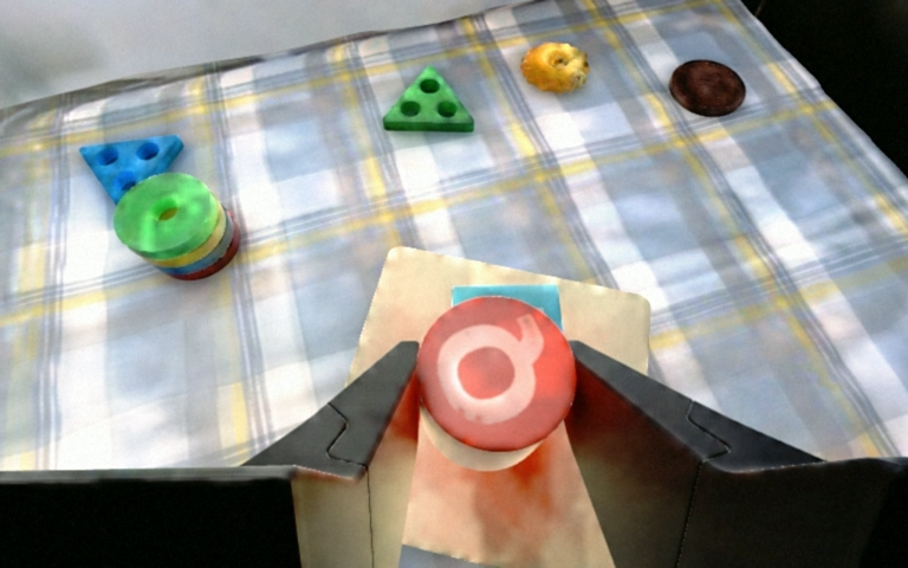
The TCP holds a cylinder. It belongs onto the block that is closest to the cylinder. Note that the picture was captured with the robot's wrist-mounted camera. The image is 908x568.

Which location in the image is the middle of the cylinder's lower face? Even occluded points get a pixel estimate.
(483, 403)
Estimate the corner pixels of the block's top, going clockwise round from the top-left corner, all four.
(451, 284), (558, 282), (572, 389), (454, 391)
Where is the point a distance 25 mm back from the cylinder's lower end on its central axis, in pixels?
(495, 372)
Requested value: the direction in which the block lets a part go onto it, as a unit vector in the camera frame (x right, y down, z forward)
[-0.01, 0.45, 0.89]
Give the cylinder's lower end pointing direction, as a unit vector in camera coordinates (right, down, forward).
[-0.04, 0.45, 0.89]
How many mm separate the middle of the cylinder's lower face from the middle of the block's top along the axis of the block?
3 mm
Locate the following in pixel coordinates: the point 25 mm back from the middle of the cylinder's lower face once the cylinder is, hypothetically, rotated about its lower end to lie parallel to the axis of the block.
(492, 372)
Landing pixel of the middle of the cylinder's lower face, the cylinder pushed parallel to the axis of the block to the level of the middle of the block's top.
(483, 406)
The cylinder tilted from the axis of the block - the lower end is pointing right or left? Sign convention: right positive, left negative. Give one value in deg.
-1
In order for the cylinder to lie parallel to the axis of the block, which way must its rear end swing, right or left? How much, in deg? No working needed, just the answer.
left, 1°
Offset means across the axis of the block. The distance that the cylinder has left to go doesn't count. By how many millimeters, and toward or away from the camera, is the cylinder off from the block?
20 mm toward the camera.
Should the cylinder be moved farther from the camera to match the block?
Yes
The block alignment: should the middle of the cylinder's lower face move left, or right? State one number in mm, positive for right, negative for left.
1
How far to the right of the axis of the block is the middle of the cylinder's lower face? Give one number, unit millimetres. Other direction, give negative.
-1
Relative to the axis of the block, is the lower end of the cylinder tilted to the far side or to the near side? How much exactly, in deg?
0°
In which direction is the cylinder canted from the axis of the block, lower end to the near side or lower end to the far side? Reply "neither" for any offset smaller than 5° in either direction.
neither
